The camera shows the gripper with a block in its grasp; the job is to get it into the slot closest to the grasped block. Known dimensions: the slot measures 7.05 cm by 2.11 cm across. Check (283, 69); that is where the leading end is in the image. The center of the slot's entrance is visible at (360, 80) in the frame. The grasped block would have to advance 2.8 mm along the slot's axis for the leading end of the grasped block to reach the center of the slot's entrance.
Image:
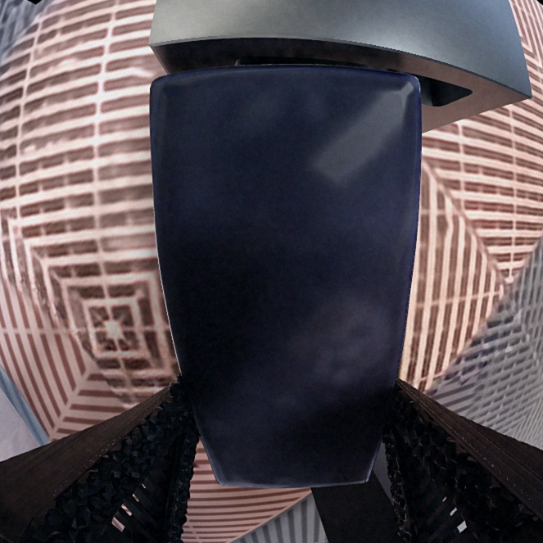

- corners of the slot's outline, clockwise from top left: (233, 57), (477, 91), (439, 107), (237, 88)
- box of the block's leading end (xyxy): [149, 69, 418, 89]
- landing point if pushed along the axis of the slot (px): (283, 60)
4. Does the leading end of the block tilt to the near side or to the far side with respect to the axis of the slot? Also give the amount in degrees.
5.8° to the near side
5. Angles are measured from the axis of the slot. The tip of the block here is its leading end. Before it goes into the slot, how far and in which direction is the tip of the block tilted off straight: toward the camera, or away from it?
5.8° toward the camera
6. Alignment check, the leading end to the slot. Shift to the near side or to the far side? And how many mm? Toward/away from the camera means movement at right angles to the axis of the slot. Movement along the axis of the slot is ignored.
14.2 mm to the far side
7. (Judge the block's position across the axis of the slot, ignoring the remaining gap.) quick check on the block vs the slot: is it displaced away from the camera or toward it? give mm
toward the camera, 14.2 mm
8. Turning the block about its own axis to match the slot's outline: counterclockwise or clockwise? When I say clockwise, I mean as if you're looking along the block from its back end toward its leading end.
clockwise
